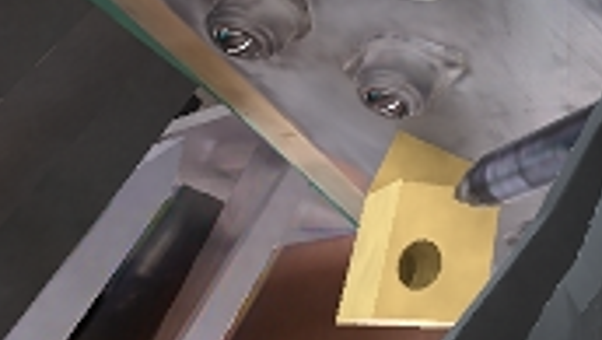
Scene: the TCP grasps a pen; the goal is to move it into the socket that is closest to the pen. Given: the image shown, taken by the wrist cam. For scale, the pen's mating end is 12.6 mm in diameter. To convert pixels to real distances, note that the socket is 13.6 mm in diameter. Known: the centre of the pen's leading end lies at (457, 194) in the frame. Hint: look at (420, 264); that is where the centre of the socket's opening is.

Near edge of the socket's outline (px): (397, 272)
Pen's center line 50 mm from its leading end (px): (529, 165)
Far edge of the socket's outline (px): (441, 256)
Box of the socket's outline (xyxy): [397, 239, 442, 289]
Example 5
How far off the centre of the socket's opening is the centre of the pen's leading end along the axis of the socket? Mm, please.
Hard to tell at this size: about 11 to 38 mm. A closer look would settle it.
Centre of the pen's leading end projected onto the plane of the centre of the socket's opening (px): (437, 202)
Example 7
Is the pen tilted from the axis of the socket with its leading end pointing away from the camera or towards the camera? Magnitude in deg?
0 degrees
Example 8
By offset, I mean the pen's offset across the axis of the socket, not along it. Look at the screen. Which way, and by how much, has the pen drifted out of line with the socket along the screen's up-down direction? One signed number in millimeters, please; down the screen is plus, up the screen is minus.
-15.7 mm
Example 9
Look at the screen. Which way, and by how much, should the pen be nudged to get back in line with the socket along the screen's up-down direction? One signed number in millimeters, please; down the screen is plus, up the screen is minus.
+15.7 mm
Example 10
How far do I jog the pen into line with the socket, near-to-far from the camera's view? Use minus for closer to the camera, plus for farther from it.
-8.3 mm
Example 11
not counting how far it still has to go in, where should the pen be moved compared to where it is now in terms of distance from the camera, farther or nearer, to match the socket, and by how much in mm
nearer, 8.3 mm
